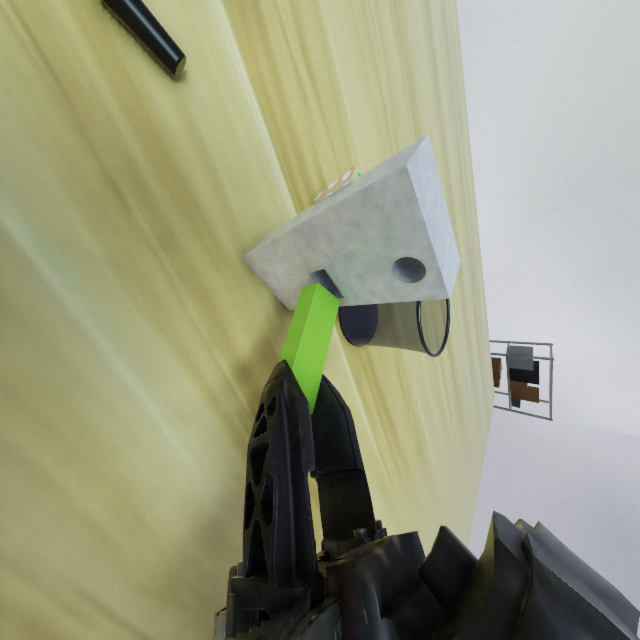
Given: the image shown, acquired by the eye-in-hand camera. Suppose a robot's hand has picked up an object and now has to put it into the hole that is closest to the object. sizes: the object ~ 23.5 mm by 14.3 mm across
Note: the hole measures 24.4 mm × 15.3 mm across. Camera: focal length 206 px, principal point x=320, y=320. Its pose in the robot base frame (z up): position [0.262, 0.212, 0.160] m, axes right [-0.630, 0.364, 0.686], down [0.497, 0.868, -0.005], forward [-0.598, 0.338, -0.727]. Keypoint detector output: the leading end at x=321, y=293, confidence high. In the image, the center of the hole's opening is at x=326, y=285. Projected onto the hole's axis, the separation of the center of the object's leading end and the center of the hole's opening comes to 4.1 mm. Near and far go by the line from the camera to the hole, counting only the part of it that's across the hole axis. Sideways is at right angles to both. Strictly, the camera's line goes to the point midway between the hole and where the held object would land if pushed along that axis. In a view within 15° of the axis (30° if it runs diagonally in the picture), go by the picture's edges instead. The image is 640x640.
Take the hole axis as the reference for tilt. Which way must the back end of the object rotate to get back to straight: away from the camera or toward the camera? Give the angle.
Toward the camera, 5°

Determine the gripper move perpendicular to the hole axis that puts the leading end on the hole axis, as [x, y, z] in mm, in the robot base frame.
[0.9, -2.5, 3.5]

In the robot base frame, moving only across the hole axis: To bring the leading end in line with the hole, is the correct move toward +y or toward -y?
-y

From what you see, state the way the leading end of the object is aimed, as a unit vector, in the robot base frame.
[-0.81, -0.58, -0.08]

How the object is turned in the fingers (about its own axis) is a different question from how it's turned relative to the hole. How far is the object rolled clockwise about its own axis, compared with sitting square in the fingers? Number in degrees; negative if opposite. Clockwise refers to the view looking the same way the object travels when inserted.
1

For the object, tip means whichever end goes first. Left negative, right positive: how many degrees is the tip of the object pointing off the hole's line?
-17°

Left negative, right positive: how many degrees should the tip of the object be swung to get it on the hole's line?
17°

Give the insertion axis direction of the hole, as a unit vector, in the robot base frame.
[-0.95, -0.33, 0.00]

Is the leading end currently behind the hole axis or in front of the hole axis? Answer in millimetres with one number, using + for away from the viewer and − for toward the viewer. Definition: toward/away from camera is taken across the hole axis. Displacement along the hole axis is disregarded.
4

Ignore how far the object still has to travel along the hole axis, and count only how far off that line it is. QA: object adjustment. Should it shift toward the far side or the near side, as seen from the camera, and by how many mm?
Near side, 4 mm

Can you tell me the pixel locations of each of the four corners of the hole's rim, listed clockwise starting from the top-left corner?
x=307, y=273, x=324, y=268, x=344, y=297, x=327, y=299

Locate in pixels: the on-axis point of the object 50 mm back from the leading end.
x=301, y=367

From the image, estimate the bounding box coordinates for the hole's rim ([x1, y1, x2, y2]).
[307, 268, 344, 299]

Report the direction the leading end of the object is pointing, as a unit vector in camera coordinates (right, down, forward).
[0.24, -0.91, 0.35]

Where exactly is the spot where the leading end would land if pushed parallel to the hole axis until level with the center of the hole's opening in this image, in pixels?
x=324, y=289
